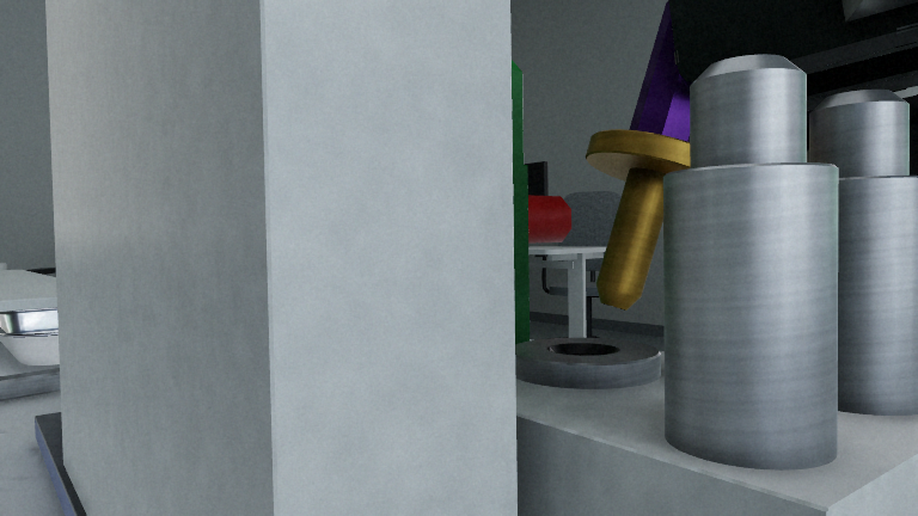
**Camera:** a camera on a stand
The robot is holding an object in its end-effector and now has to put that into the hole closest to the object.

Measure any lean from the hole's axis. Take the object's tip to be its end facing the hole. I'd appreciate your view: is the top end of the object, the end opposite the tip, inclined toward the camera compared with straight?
No

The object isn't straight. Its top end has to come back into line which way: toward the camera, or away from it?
toward

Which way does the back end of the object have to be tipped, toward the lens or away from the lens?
Toward the lens

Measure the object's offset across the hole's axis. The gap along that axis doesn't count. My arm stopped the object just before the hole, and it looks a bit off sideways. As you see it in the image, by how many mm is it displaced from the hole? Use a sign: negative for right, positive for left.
-5.3 mm

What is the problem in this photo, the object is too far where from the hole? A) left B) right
B

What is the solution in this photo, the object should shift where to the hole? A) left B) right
A

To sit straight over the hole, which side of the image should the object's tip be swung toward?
Right
